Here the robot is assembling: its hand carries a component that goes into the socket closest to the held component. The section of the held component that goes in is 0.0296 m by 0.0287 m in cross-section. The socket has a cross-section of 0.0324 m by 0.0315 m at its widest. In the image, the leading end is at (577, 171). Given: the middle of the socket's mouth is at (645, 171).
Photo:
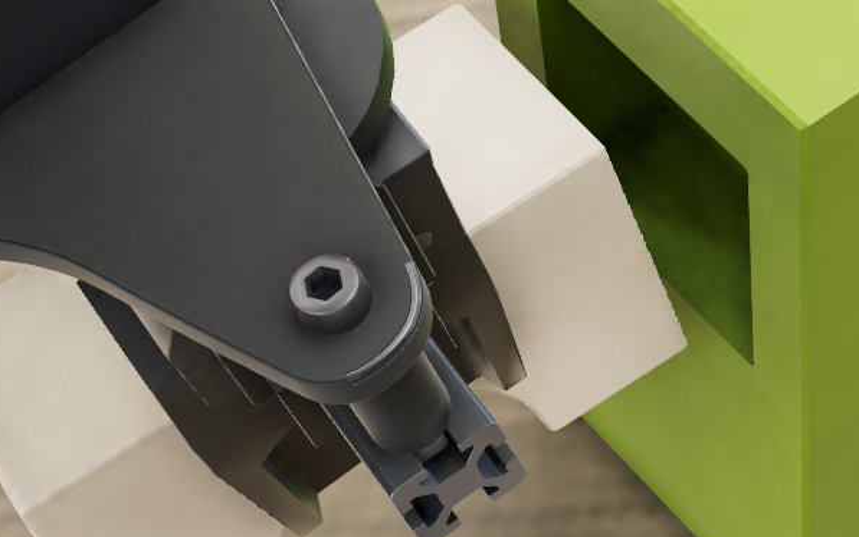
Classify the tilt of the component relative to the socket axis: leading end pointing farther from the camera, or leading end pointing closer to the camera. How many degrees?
8.0° closer

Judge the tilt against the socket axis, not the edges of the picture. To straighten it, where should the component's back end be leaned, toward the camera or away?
It should be leaned toward the camera.

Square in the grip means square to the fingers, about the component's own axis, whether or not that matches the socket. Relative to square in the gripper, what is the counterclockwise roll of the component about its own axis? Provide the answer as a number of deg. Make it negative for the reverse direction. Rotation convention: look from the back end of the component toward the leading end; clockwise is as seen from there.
+13.7

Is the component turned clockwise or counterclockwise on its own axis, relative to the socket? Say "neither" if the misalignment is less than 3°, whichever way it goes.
counterclockwise

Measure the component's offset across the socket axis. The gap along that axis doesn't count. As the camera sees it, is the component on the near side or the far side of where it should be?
the far side

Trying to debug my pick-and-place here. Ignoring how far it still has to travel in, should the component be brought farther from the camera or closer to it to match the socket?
Closer

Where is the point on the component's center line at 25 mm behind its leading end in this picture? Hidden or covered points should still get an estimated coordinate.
(364, 306)

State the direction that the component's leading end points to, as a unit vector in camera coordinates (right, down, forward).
[0.83, -0.54, 0.13]

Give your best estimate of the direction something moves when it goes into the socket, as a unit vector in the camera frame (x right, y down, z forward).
[0.80, -0.54, 0.26]

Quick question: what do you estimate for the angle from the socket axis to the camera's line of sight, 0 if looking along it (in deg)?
69.3

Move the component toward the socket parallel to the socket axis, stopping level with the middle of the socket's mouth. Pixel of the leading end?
(613, 148)
